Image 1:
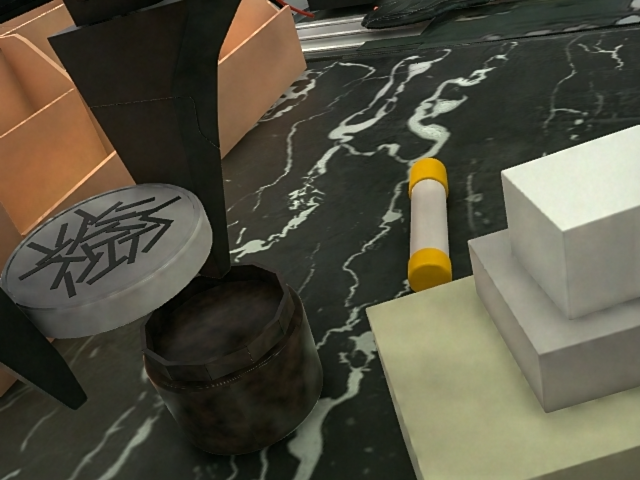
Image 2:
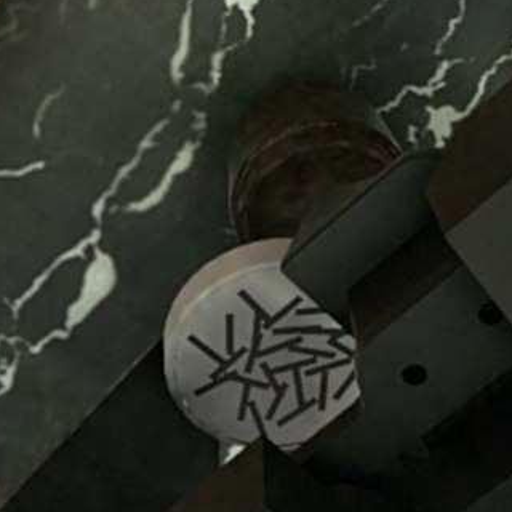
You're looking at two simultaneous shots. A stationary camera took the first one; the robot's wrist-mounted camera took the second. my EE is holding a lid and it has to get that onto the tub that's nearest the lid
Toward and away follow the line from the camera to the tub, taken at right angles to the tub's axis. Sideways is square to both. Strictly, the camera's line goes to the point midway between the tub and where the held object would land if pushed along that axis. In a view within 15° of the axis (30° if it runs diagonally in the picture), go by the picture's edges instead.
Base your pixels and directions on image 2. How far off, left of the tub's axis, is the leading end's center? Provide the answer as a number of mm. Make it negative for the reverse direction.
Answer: +16
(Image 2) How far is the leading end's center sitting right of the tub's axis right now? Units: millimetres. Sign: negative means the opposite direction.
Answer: -16
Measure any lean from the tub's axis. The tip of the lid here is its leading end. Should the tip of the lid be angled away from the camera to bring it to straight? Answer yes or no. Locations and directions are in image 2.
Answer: yes
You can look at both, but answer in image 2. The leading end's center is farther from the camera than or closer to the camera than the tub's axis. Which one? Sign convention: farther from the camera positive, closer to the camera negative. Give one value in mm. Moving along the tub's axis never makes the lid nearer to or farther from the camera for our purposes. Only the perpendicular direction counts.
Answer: +6
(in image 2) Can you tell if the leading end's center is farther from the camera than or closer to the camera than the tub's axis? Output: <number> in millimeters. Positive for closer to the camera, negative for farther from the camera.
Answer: -6
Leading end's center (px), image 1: [115, 266]
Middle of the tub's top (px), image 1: [213, 309]
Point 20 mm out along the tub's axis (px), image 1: [186, 249]
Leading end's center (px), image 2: [278, 333]
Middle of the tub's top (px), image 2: [328, 220]
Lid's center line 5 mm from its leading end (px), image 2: [281, 350]
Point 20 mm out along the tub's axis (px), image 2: [343, 272]
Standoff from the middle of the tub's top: 27 mm
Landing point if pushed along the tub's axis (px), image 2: [266, 257]
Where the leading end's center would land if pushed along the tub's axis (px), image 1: [159, 348]
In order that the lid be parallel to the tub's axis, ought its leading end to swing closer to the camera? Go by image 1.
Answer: Yes
